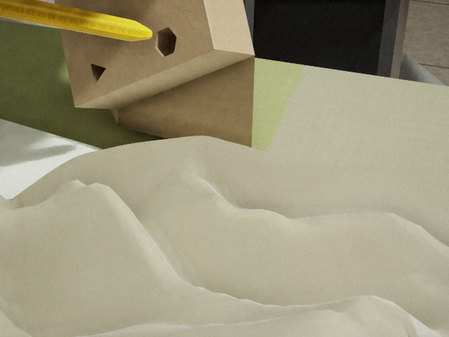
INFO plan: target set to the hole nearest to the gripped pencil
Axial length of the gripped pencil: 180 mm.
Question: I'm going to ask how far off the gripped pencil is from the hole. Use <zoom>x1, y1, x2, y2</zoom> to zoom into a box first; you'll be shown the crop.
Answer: <zoom>70, 0, 210, 140</zoom>
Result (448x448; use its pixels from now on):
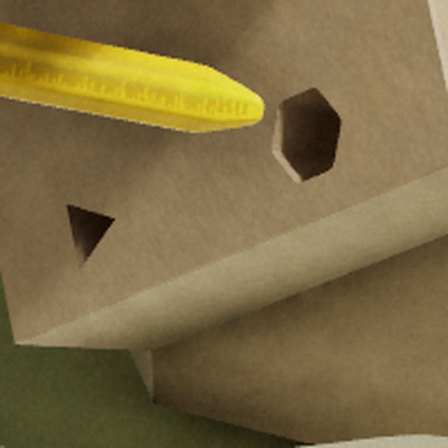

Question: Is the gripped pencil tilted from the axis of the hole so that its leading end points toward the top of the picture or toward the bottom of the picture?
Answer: Down

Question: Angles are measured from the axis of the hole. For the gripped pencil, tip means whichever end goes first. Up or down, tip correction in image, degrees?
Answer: Up 2°

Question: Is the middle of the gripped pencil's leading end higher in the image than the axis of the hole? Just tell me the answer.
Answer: Yes

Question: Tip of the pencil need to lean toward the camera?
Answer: No

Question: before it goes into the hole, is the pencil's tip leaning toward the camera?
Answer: yes

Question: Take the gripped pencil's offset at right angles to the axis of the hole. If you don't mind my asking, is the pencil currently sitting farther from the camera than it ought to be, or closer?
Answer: farther

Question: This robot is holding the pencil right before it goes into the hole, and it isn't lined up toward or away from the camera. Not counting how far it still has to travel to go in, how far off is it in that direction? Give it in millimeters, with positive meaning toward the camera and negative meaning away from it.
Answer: -2 mm
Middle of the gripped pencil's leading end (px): [258, 110]
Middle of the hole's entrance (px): [306, 135]
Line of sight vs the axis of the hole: 40 degrees
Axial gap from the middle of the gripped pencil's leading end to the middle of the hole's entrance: 7 mm
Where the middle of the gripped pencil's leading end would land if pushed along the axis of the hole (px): [296, 116]
